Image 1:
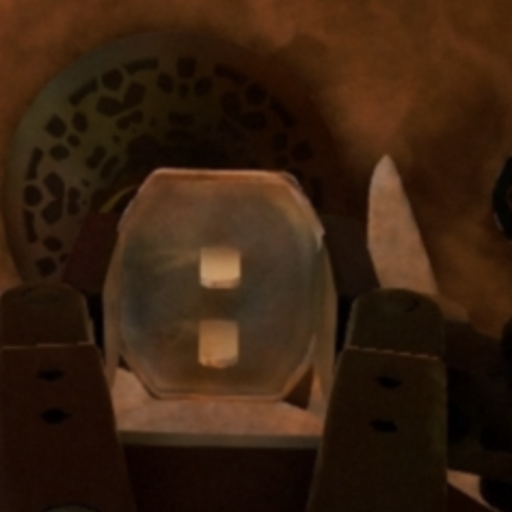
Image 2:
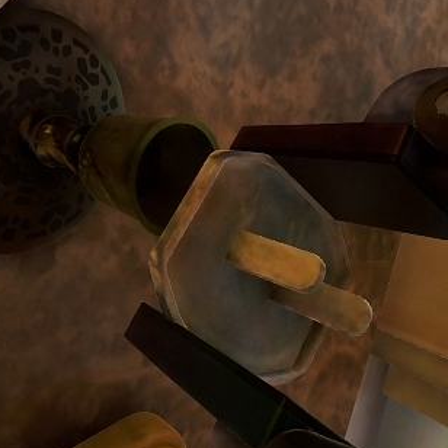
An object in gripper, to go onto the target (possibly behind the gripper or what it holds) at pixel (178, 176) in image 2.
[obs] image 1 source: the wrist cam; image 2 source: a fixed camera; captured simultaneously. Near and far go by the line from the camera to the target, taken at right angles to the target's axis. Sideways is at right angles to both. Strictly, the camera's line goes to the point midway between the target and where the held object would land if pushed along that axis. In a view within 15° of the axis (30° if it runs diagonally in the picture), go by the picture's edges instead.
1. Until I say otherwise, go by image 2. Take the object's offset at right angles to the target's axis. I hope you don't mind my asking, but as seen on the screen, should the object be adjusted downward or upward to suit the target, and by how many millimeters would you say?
Upward, 12 mm
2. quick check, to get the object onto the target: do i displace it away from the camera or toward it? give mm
away from the camera, 6 mm
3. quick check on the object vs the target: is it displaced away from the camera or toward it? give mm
toward the camera, 6 mm
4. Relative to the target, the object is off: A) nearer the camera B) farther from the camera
A
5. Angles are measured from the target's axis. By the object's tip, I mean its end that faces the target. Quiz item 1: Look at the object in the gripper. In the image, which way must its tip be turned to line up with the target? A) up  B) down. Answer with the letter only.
A
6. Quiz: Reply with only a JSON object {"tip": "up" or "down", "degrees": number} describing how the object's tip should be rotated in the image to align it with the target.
{"tip": "up", "degrees": 2}
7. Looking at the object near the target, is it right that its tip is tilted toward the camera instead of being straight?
No
